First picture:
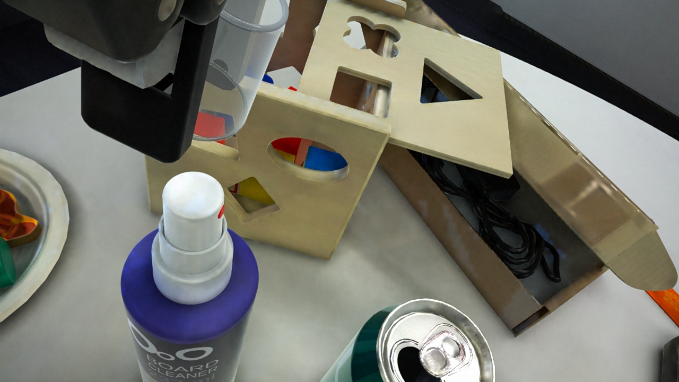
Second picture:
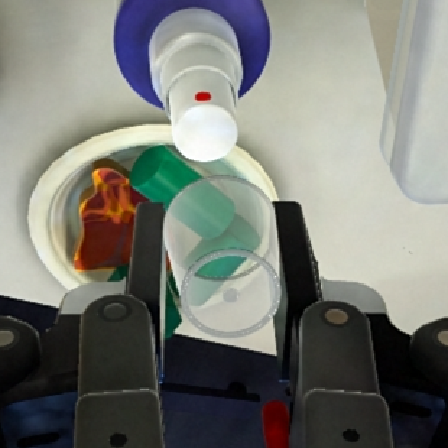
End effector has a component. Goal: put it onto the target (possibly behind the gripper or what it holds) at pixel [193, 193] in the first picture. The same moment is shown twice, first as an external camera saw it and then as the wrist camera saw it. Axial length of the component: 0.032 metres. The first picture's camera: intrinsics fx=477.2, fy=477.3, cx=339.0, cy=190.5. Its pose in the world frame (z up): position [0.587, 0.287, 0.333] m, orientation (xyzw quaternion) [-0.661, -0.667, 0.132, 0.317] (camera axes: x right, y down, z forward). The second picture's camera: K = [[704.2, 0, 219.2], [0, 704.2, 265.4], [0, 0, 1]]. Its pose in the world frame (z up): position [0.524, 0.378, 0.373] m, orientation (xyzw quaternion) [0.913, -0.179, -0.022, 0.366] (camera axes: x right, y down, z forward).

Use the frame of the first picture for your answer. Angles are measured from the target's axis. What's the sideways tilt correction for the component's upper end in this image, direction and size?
Left, 16°

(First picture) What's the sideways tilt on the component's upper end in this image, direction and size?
Right, 16°

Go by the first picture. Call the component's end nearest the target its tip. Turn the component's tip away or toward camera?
toward
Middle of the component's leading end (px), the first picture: (194, 96)
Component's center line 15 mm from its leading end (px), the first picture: (215, 51)
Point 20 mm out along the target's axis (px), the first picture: (195, 148)
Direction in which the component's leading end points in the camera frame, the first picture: [-0.51, 0.49, 0.71]
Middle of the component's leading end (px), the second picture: (220, 229)
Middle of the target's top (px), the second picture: (205, 135)
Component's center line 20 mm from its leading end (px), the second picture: (226, 268)
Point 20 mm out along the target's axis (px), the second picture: (212, 179)
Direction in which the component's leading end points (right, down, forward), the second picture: [-0.06, -0.44, 0.89]
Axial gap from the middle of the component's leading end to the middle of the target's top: 38.6 mm
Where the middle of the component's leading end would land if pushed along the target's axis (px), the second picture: (207, 136)
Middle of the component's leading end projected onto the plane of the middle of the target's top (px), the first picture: (192, 193)
